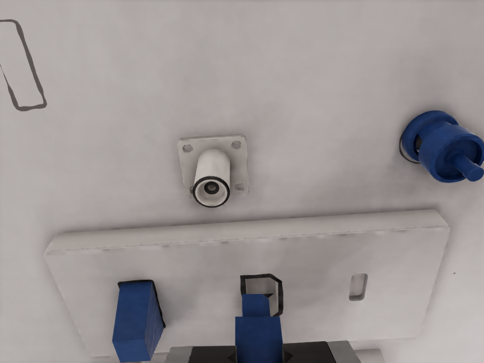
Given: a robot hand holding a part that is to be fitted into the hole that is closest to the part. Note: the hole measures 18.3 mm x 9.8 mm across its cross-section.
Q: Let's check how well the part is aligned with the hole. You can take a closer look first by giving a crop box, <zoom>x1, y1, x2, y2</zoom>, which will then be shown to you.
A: <zoom>190, 213, 340, 363</zoom>
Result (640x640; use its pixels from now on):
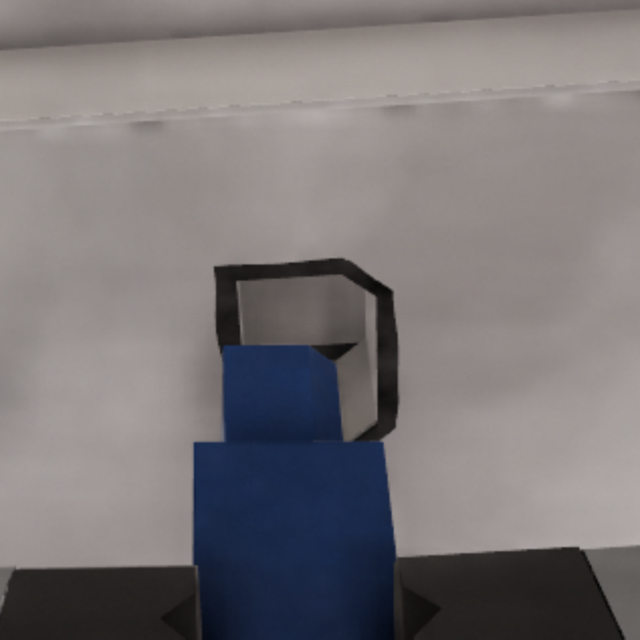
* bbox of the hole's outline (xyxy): [237, 275, 377, 453]
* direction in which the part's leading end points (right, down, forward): [-0.01, -0.57, 0.82]
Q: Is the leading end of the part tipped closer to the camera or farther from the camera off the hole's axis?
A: closer
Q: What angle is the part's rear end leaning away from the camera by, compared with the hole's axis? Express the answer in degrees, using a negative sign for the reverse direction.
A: 4
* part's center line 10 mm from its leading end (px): [283, 556]
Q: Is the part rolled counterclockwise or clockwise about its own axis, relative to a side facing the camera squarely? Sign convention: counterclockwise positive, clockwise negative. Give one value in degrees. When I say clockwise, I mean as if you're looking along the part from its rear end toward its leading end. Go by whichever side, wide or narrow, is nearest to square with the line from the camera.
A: -4
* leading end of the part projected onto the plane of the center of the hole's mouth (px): [272, 363]
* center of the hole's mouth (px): [310, 367]
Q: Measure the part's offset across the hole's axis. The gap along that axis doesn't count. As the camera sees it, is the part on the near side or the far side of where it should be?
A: the near side
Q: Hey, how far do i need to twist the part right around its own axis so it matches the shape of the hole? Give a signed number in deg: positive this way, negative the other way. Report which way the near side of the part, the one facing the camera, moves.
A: -4
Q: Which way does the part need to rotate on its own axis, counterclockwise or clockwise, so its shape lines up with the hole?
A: counterclockwise
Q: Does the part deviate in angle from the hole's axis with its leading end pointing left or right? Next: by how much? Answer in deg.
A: 1 degree right
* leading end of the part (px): [276, 419]
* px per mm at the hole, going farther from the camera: 9.6
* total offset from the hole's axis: 2.8 mm
